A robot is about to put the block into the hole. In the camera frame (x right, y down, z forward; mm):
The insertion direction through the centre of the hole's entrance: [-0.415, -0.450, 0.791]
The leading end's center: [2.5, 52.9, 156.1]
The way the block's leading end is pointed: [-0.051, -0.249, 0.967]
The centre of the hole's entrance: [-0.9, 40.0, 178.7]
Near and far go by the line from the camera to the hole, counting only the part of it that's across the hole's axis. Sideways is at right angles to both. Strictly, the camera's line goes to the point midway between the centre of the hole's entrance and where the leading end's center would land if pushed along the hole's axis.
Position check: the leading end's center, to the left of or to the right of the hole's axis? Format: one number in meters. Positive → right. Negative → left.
-0.0071
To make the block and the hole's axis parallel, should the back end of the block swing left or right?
Right
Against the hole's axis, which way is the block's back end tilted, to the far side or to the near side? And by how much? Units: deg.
Near side, 23°
